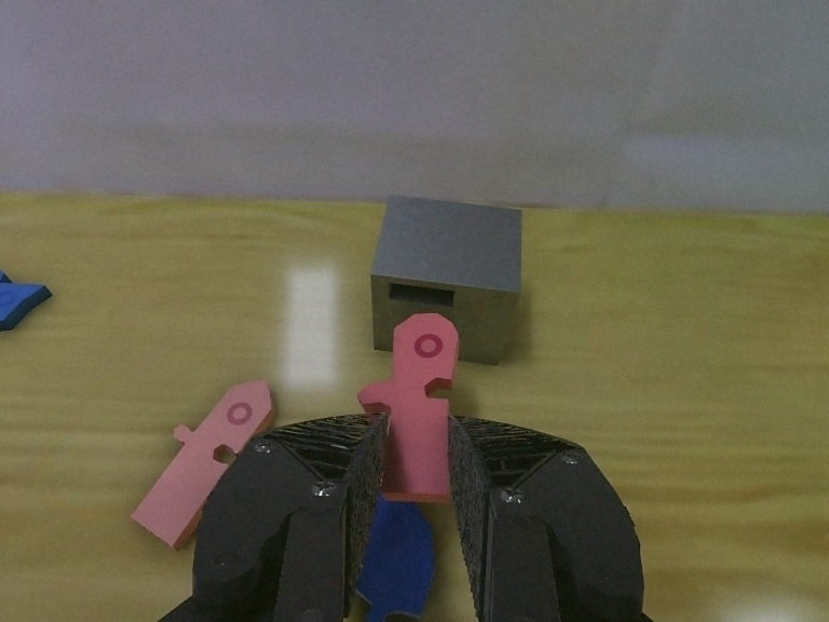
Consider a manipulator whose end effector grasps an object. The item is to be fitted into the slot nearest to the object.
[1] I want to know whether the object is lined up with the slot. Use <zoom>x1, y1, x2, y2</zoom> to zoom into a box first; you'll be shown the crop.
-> <zoom>270, 260, 620, 610</zoom>
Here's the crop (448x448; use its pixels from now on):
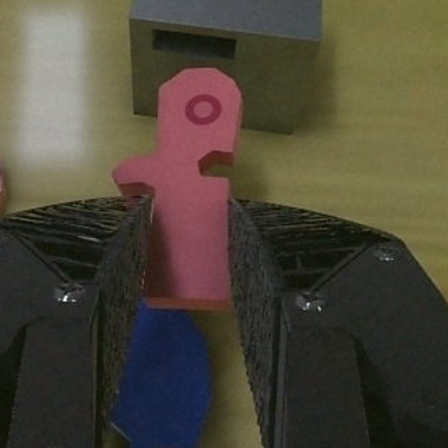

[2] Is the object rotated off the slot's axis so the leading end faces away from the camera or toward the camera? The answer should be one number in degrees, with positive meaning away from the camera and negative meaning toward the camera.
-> 0
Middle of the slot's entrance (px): (193, 44)
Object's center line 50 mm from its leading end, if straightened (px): (178, 237)
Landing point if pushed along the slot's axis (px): (207, 39)
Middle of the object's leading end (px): (202, 75)
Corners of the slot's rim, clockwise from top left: (151, 28), (236, 39), (233, 59), (152, 49)

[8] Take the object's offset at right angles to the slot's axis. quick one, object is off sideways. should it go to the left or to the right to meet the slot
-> to the left
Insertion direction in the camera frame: [0.13, -0.78, 0.61]
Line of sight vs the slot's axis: 51°
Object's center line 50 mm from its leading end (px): (189, 239)
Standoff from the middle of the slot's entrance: 13.4 mm

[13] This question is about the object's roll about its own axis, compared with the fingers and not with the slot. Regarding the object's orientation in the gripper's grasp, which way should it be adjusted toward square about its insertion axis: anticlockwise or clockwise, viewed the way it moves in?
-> Clockwise

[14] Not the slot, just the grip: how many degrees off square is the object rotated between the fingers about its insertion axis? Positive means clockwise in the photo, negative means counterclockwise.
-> -8°

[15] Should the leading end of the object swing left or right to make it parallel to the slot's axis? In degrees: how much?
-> Right, 3°

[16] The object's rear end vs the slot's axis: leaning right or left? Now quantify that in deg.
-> Right, 3°

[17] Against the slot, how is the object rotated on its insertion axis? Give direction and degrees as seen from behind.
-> Anticlockwise 9°

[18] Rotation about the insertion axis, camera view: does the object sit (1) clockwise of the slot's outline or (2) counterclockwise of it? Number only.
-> 2

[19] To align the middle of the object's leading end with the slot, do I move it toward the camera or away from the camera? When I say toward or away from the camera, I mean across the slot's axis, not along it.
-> Away

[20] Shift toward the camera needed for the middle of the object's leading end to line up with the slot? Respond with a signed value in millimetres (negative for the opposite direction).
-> -3.1
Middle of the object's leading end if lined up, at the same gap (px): (187, 79)
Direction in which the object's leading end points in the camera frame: [0.07, -0.79, 0.60]
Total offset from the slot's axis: 5.0 mm
